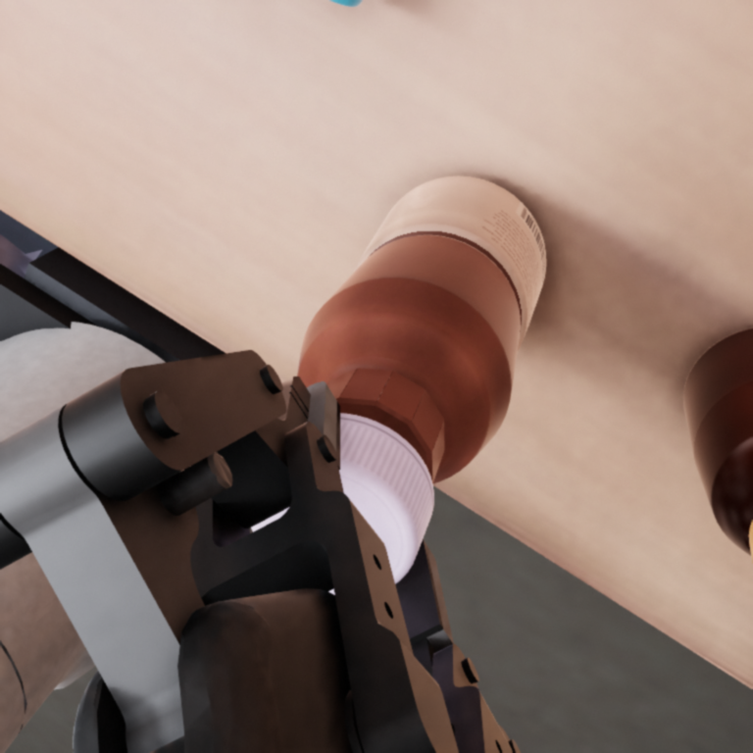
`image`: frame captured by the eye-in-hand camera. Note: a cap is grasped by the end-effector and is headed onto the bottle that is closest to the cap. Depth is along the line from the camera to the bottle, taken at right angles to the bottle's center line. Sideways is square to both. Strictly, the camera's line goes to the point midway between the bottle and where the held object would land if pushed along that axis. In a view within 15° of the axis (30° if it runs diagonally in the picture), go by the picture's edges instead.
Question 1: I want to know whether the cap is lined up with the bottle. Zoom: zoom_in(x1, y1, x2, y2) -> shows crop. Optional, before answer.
zoom_in(230, 360, 530, 660)
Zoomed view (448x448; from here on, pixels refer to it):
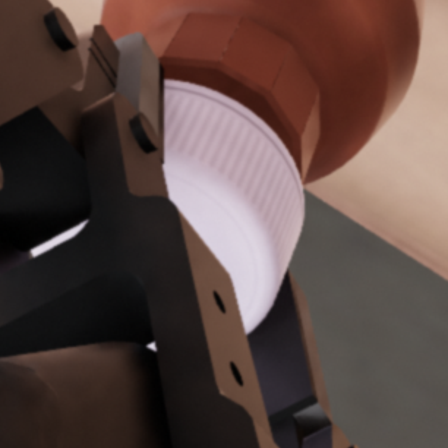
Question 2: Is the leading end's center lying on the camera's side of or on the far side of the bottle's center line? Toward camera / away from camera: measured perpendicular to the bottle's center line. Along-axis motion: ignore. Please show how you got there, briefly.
Leading end at (182, 183), bottle at (197, 150)
Gap along the axis ≈ 2.1 mm
Pushed straight on, it lands at (186, 175)
Its miss has a component of 27.1 px away from the camera
Scale that way ≈ 4.75 px/mm
Offset = 27.1 / 4.75 = 5.7 mm
=> far side
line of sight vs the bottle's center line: 38°
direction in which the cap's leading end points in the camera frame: [0.26, -0.48, 0.84]
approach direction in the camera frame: [0.26, -0.46, 0.85]
